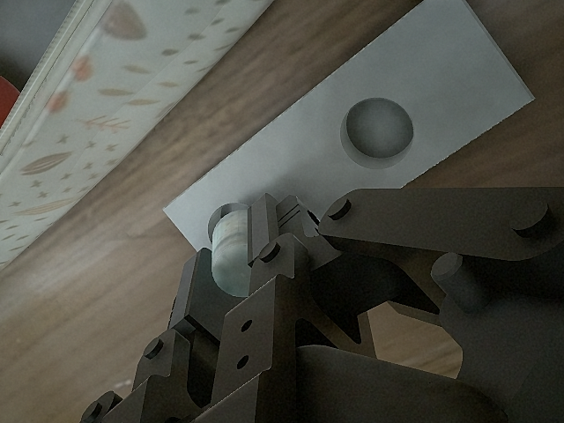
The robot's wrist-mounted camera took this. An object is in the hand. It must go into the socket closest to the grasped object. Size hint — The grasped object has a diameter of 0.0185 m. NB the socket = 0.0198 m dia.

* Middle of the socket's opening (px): (238, 233)
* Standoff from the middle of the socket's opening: 8.8 mm
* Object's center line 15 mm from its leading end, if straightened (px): (228, 260)
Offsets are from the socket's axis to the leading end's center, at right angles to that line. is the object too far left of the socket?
no
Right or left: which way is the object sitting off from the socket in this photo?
right
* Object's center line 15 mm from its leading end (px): (243, 262)
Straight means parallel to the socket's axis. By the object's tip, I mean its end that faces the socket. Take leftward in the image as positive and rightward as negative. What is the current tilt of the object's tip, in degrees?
15.9°
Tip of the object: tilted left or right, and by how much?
Left by 15.9°
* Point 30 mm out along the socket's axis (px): (203, 276)
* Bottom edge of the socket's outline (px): (239, 263)
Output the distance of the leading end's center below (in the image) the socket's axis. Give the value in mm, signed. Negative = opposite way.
-2.1
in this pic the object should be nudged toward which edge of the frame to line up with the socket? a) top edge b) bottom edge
b
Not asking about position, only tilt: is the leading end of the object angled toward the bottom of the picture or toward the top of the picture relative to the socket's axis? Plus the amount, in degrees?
Up, 0.9°
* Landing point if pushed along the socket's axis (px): (253, 228)
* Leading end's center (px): (244, 239)
